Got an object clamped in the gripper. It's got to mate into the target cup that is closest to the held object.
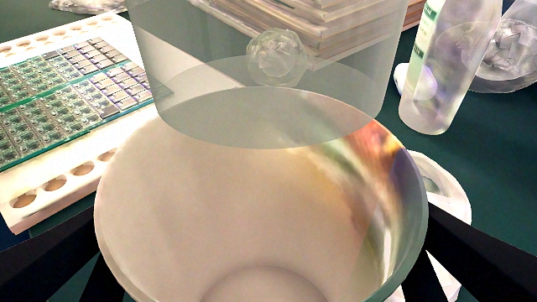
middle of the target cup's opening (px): (262, 171)
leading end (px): (268, 89)
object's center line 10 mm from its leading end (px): (268, 47)
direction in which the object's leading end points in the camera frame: [0.01, 0.84, 0.55]
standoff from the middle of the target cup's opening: 24.6 mm
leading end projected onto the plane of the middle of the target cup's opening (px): (268, 163)
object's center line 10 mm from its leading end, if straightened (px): (268, 49)
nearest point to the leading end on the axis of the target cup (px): (261, 96)
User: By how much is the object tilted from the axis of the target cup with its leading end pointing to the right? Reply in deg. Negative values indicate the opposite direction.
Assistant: 1
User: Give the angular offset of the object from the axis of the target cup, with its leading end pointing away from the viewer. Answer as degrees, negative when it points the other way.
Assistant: -9
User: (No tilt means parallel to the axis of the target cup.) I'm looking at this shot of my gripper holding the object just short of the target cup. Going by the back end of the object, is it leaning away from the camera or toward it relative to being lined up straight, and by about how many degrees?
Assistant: Away from the camera, 9°
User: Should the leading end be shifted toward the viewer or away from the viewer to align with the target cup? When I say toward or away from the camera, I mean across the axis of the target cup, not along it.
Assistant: toward
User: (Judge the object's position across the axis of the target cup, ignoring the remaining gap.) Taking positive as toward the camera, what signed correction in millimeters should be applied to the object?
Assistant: +3.2 mm
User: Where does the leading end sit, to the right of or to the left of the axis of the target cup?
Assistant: right
